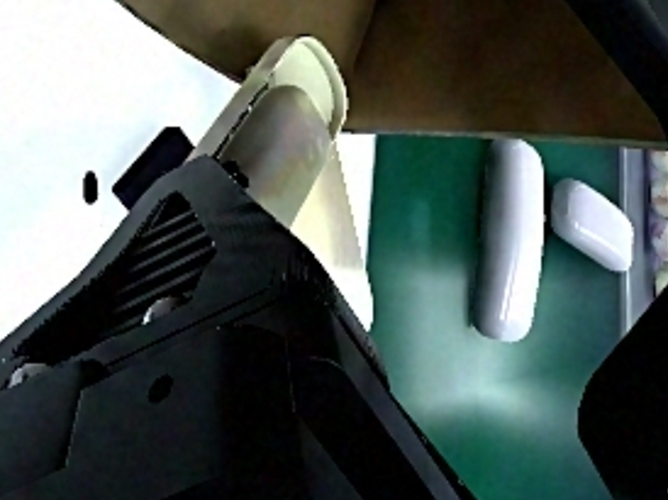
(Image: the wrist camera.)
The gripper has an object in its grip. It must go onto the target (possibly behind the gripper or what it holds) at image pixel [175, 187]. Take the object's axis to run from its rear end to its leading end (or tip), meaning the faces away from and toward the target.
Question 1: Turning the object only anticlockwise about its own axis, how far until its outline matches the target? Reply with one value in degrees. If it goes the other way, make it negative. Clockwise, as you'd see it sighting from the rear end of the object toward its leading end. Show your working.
Across its leading end, its midline runs from (97, 396) to (313, 63)
Matched to the target, that would run from (99, 397) to (312, 61)
So it's rolled about 1° clockwise
Answer: +1
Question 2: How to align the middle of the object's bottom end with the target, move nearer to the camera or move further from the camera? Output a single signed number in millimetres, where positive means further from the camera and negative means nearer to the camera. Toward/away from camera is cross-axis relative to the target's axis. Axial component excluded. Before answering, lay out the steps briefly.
Leading end at (229, 193), target at (175, 187)
Gap along the axis ≈ 30.0 mm
Pushed straight on, it lands at (162, 183)
Its miss has a component of 13.9 px nearer to the camera
Scale that way ≈ 2.75 px/mm
Offset = 13.9 / 2.75 = 5.1 mm
Answer: +5.1
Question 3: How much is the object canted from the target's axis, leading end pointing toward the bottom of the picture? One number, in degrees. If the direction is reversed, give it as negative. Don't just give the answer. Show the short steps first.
Leading end at (229, 193)
10 mm back along its center line: (257, 194)
If it were straight, that would be at (255, 197)
The difference has a component of 3.9 px toward the top of the picture
At about 4.18 px/mm, that's 3.9 / 4.18 = 0.9 mm
Its rear end leans asin(0.9 / 10) = 5° that way, so its leading end points toward the bottom of the picture
Answer: +5
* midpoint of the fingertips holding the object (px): (223, 219)
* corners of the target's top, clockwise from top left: (180, 124), (223, 183), (170, 253), (121, 192)
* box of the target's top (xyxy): [121, 124, 223, 253]
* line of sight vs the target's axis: 37 degrees
